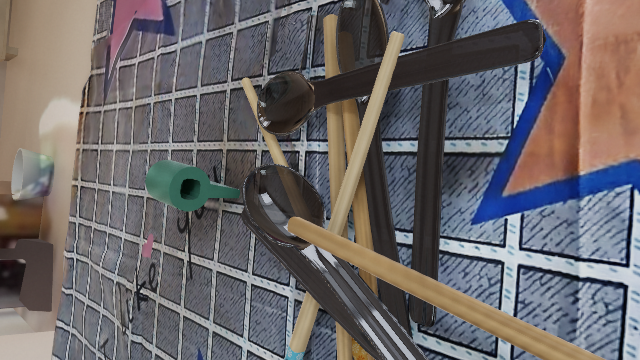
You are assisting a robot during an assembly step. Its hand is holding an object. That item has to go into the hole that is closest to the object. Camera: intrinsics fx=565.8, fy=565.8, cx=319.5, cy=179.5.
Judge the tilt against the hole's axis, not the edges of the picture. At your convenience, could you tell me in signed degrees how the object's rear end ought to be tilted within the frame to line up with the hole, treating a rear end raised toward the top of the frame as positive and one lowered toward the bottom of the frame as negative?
+3.9°
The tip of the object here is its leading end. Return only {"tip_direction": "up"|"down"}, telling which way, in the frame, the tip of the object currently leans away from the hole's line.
{"tip_direction": "up"}
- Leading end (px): [293, 224]
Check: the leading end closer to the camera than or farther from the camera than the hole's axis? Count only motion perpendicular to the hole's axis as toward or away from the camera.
Closer
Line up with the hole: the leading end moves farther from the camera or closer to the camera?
Farther
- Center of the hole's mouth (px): [190, 189]
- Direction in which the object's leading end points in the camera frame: [-0.57, -0.20, 0.80]
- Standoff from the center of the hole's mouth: 110.2 mm
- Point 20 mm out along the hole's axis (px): [205, 194]
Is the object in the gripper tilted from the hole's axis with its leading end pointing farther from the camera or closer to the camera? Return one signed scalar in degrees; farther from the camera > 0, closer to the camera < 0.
1.4
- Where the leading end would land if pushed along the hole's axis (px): [186, 187]
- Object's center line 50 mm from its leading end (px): [364, 258]
